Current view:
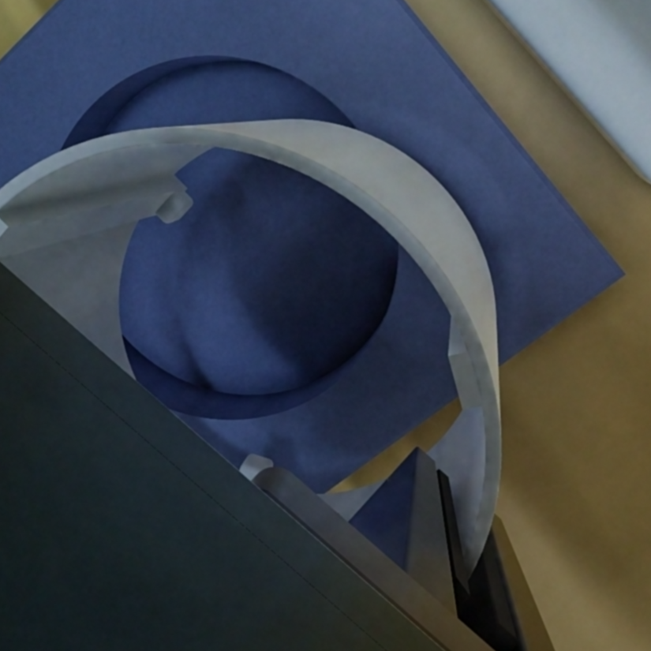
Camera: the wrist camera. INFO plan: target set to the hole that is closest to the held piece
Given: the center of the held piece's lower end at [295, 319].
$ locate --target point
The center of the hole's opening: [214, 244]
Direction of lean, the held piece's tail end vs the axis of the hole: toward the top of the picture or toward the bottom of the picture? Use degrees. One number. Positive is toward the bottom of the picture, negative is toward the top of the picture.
0
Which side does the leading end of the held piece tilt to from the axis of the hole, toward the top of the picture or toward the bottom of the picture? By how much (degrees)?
0 degrees
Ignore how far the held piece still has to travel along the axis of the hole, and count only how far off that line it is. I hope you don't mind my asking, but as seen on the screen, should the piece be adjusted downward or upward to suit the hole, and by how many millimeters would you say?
Upward, 12.7 mm
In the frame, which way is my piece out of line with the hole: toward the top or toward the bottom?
bottom
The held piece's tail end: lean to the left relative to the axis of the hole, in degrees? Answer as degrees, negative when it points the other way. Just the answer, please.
0
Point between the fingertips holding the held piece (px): [411, 537]
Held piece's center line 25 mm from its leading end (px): [263, 355]
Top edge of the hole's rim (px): [208, 55]
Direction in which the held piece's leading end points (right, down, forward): [0.16, -0.18, 0.97]
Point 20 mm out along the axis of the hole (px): [183, 260]
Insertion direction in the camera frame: [0.15, -0.17, 0.97]
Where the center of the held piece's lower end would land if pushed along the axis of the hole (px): [311, 302]
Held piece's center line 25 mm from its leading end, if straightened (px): [264, 354]
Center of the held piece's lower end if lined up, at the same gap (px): [191, 256]
